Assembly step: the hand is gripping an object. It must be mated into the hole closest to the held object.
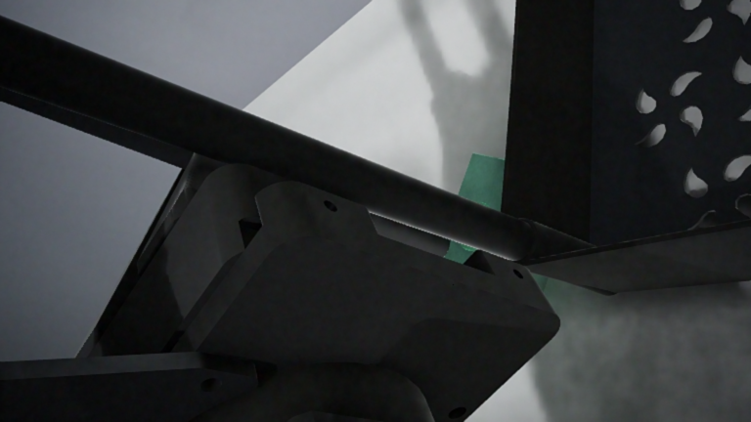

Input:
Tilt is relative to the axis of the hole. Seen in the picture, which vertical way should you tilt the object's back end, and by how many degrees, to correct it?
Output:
Down, 2.4°
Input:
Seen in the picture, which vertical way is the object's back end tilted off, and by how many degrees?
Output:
Up, 2.4°
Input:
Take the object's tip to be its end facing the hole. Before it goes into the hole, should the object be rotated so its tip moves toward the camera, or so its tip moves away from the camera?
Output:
It should be rotated so its tip moves away from the camera.
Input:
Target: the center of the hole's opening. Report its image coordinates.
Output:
[475, 226]
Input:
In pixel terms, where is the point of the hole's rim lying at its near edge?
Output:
[492, 231]
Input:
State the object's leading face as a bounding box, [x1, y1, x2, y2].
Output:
[427, 228, 451, 262]
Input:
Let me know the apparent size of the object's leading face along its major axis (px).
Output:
35 px
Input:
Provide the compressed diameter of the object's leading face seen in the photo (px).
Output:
22 px
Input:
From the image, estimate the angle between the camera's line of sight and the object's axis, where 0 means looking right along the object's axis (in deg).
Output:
51.1°
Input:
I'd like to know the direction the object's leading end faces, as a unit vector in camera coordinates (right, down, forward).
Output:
[0.78, 0.31, 0.55]
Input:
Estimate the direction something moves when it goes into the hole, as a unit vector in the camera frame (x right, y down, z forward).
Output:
[0.77, 0.26, 0.58]
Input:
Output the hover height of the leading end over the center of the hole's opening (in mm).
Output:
13.4 mm
